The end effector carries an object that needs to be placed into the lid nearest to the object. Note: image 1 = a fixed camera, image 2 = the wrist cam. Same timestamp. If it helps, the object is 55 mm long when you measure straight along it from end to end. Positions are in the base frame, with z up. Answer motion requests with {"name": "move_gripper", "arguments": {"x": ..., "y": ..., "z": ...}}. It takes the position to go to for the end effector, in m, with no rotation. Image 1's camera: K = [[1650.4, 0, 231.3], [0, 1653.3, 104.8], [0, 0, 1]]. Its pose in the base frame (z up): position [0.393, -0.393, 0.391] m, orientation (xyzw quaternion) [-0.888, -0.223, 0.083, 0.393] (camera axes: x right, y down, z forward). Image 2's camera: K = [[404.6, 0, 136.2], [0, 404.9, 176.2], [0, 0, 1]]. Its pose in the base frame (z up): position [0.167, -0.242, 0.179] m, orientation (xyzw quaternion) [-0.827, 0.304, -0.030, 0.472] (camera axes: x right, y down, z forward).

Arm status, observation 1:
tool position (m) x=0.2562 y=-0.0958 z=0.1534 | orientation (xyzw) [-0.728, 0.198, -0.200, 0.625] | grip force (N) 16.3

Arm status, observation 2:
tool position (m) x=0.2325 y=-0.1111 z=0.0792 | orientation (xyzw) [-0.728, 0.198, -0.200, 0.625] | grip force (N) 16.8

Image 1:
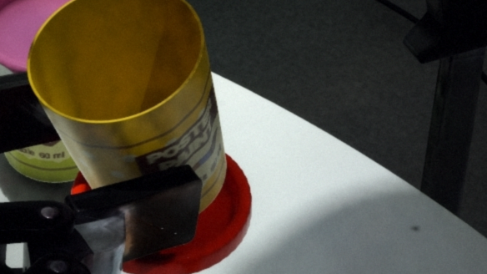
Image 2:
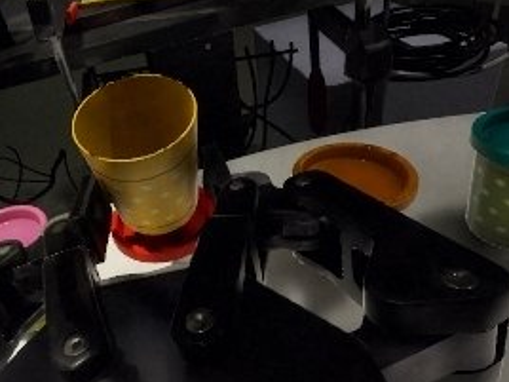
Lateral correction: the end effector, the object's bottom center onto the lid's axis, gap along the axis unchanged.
{"name": "move_gripper", "arguments": {"x": 0.2326, "y": -0.1119, "z": 0.0792}}
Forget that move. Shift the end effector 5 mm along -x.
{"name": "move_gripper", "arguments": {"x": 0.2275, "y": -0.1111, "z": 0.0792}}
